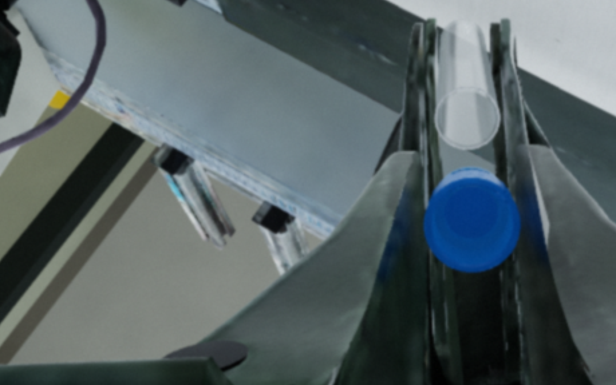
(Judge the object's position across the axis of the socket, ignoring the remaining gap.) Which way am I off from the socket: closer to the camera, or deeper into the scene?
Deeper into the scene.

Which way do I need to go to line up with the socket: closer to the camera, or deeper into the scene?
Closer to the camera.

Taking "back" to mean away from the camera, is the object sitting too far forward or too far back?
too far back

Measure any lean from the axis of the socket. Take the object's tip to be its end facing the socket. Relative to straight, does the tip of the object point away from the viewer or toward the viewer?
away
